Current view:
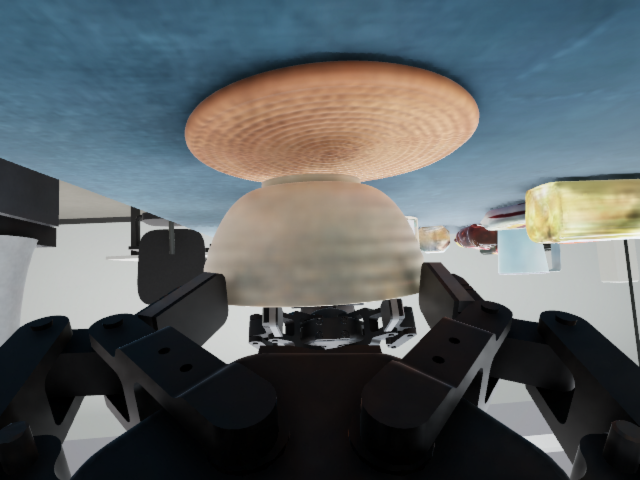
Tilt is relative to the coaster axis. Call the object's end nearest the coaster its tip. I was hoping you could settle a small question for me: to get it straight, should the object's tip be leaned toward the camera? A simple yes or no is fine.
No
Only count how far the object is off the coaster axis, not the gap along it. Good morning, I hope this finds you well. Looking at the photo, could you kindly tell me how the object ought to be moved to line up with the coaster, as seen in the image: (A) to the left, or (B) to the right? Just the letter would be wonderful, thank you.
B
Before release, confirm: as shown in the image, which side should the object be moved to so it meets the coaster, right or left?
Right
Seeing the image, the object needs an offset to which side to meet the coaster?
The right
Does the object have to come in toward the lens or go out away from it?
out
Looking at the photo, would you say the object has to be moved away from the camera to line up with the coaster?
Yes
